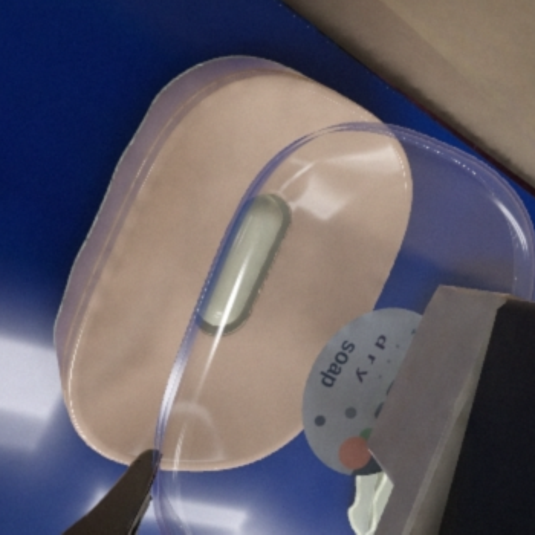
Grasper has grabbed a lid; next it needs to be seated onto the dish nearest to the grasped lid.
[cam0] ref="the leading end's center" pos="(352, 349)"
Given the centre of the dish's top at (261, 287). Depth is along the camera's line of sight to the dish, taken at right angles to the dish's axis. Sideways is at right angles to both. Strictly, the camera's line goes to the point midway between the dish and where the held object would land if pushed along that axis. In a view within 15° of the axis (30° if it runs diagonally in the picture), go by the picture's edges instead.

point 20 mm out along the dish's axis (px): (282, 315)
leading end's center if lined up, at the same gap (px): (289, 323)
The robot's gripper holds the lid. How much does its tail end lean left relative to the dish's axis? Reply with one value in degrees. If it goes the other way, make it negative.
3
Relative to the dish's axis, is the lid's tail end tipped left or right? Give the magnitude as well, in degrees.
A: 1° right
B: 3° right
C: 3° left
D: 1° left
C
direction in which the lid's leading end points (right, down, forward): [-0.26, 0.01, 0.97]
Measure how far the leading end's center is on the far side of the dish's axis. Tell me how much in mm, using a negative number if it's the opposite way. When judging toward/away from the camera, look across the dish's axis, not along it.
22.2
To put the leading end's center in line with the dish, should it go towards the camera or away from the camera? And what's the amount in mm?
towards, 22.2 mm
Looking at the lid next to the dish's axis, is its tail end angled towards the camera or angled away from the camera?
towards
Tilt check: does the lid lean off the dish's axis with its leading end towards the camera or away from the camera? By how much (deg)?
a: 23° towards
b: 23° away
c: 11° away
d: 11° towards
b
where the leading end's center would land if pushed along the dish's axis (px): (319, 313)
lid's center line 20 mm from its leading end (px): (366, 368)
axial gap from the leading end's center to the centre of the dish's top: 25.0 mm
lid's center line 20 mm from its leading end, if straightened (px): (385, 385)
